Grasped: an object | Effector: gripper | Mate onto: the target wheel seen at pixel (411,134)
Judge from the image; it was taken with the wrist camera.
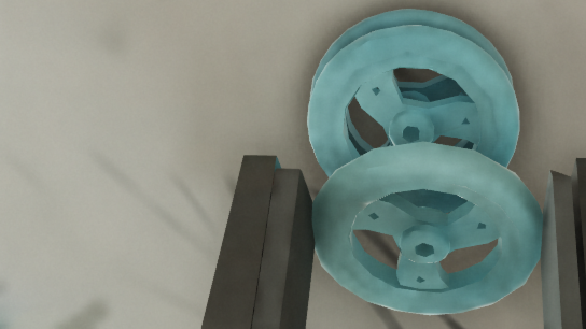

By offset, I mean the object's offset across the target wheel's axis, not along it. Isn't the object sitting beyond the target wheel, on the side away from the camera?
Yes
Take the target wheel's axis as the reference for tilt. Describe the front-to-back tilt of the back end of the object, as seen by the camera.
Leaning away from the camera
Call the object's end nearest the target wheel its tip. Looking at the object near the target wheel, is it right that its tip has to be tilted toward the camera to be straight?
No
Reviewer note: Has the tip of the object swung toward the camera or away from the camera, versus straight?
The tip has swung 13.5° toward the camera.
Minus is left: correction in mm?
-3 mm
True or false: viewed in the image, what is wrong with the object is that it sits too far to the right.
True
